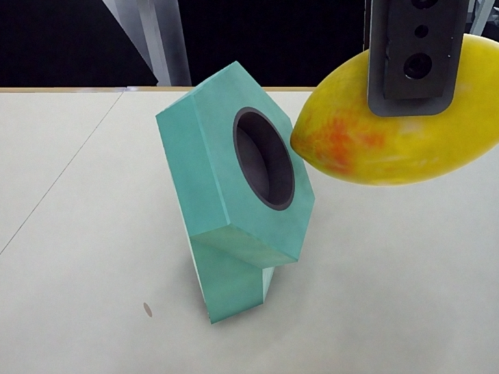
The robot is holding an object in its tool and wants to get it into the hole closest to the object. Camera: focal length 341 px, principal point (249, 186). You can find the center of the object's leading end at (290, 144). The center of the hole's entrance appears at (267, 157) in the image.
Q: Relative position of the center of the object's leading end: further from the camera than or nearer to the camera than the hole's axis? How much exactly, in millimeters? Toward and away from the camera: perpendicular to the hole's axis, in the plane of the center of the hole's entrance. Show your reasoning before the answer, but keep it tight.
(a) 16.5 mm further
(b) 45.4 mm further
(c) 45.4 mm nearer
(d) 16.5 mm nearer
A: Leading end at (290, 144), hole at (267, 157)
Gap along the axis ≈ 3.3 mm
Pushed straight in, it lands at (283, 147)
Its miss has a component of 18.5 px further from the camera
Scale that way ≈ 1.12 px/mm
Offset = 18.5 / 1.12 = 16.5 mm
Answer: a

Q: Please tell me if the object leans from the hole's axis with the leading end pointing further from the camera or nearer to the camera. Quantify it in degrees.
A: Nearer, 11°

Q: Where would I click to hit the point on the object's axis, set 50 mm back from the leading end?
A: (428, 107)

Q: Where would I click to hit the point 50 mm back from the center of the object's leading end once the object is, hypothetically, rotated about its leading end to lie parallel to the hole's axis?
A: (425, 89)
